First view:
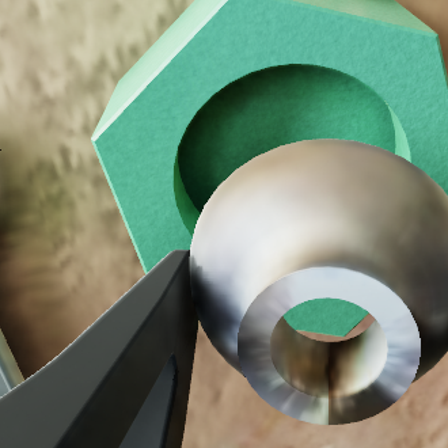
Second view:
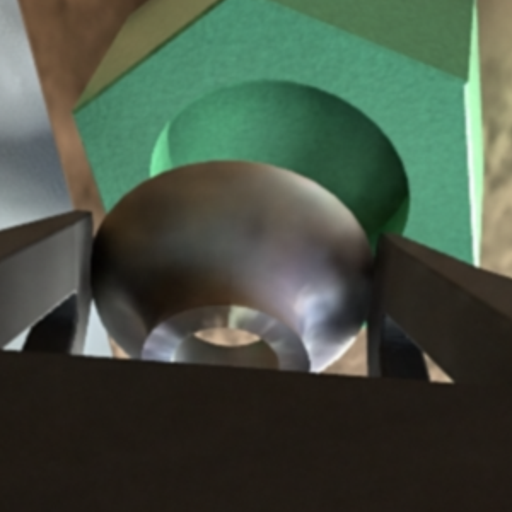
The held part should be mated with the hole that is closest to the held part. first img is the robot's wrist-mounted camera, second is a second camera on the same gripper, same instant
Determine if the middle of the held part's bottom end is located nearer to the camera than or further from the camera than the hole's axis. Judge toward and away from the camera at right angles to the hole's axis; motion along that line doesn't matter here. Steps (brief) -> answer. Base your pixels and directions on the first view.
The first view: leading end at (329, 261), hole at (294, 178)
The second view: leading end at (231, 268), hole at (276, 196)
Let g be the gap along the axis, d the offset away from the first view's camera, and s the offset to the right in the first view
s ≈ 2.5 mm
In the first view it looks 13.7 mm out along the axis: 0.44 g + 0.9 d - 0.02 s = 13.7
In the second view it looks 12.3 mm out along the axis: 0.6 g - 0.75 d + 0.27 s = 12.3
Solving: g = 23.9 mm, d = 3.6 mm
Answer: Further
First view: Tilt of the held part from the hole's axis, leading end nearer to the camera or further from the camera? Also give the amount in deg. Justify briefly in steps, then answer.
Leading end at (329, 261)
20 mm back along its center line: (328, 347)
If it were straight, that would be at (353, 348)
The difference has a component of 6.0 px nearer to the camera
At about 6.54 px/mm, that's 6.0 / 6.54 = 0.9 mm
Its rear end leans asin(0.9 / 20) = 3° that way, so its leading end points further from the camera
Answer: Further, 3°
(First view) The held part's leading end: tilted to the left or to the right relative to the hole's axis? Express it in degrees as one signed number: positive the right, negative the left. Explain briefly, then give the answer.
Leading end at (329, 261)
20 mm back along its center line: (328, 347)
If it were straight, that would be at (353, 348)
The difference has a component of 23.7 px to the left
At about 7.84 px/mm, that's 23.7 / 7.84 = 3.0 mm
Its rear end leans asin(3.0 / 20) = 9° that way, so its leading end points to the right
Answer: 9
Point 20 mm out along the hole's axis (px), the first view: (306, 233)
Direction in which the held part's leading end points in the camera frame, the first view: [0.05, -0.26, 0.96]
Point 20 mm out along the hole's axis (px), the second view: (255, 270)
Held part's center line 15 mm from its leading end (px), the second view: (227, 338)
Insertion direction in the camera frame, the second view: [0.22, -0.66, 0.72]
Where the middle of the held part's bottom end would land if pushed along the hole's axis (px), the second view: (260, 178)
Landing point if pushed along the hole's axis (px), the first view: (311, 192)
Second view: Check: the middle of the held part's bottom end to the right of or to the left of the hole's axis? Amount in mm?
Left, 3.6 mm
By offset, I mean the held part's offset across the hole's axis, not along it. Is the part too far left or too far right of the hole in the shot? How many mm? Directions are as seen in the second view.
Left, 3.6 mm
